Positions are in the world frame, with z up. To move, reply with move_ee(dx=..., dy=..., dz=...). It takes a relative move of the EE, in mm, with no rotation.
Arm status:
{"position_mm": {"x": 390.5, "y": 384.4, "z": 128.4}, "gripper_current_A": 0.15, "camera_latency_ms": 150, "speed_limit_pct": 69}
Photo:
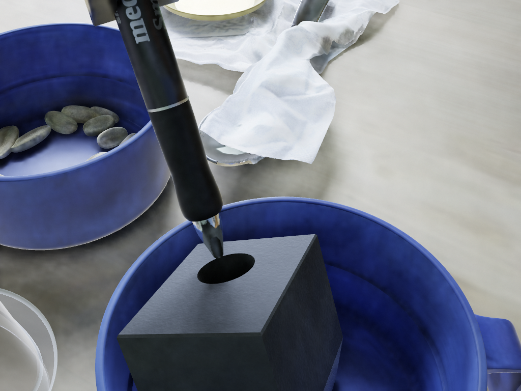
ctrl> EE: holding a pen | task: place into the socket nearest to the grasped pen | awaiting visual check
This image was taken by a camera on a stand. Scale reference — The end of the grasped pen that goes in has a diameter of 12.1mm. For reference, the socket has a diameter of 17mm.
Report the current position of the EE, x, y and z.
{"x": 390.5, "y": 384.4, "z": 128.4}
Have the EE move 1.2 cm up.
move_ee(dx=0.0, dy=0.0, dz=12.0)
